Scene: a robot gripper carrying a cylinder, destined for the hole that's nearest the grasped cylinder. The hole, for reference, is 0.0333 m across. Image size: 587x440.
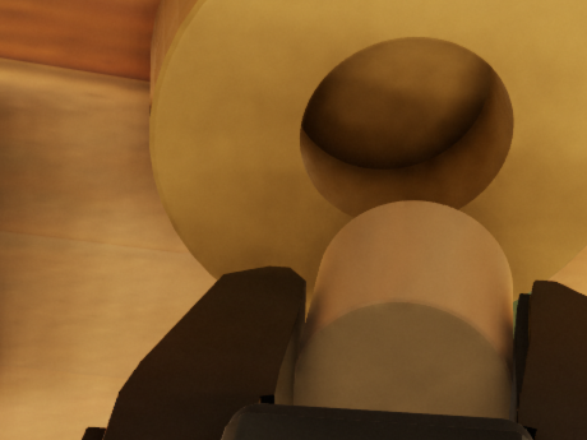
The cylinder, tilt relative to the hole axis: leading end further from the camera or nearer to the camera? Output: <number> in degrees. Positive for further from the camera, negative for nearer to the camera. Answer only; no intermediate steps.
+9.1
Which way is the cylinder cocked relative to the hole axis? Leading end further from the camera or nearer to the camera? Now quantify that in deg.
9.1° further
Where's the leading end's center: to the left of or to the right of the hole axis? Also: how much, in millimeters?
5.5 mm left
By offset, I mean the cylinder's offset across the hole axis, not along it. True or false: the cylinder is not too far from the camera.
False
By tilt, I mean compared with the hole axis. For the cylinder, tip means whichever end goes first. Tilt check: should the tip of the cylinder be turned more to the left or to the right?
left
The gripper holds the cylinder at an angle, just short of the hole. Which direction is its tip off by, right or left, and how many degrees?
Right, 10.6 degrees
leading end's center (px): (415, 286)
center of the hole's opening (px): (408, 134)
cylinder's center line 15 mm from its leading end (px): (409, 340)
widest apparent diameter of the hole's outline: 216 px
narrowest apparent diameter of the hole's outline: 185 px
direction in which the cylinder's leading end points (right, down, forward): [0.00, -0.35, 0.94]
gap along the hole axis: 16.2 mm
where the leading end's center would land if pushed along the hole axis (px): (399, 227)
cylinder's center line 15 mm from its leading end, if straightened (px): (432, 348)
